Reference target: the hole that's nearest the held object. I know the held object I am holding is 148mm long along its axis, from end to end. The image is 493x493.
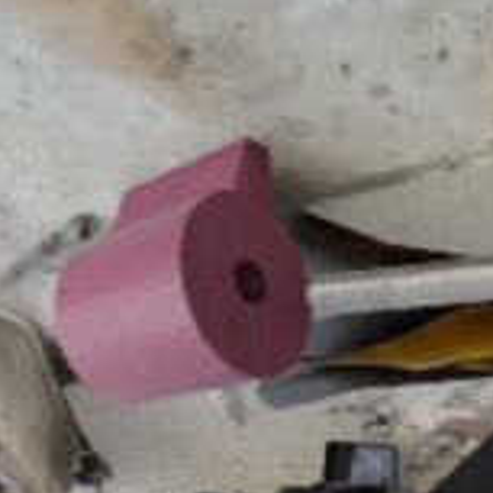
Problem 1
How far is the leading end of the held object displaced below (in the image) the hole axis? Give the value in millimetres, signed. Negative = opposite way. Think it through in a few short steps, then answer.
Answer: Leading end at (315, 295), hole at (250, 282)
Gap along the axis ≈ 19.5 mm
Pushed straight in, it lands at (246, 315)
Its miss has a component of 30.5 px down in the image
Scale that way ≈ 4.82 px/mm
Offset = 30.5 / 4.82 = 6.3 mm
Answer: +6.3

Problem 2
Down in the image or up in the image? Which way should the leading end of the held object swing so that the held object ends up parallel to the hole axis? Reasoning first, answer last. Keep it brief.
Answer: Leading end at (315, 295)
30 mm back along its center line: (444, 284)
If it were straight, that would be at (441, 258)
The difference has a component of 25.6 px down in the image
At about 5.65 px/mm, that's 25.6 / 5.65 = 4.5 mm
Its rear end leans asin(4.5 / 30) = 9° that way, so its leading end points up in the image
Answer: Down

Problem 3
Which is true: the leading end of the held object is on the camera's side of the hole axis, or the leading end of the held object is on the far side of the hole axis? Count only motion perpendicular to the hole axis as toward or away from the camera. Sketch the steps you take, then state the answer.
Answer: Leading end at (315, 295), hole at (250, 282)
Gap along the axis ≈ 19.5 mm
Pushed straight in, it lands at (246, 315)
Its miss has a component of 13.7 px towards the camera
Scale that way ≈ 3.1 px/mm
Offset = 13.7 / 3.1 = 4.4 mm
Answer: Camera's side

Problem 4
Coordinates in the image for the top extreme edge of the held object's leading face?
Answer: (311, 276)

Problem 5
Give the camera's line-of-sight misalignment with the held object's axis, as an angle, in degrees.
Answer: 50

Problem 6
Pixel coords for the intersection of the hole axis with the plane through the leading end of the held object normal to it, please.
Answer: (318, 260)
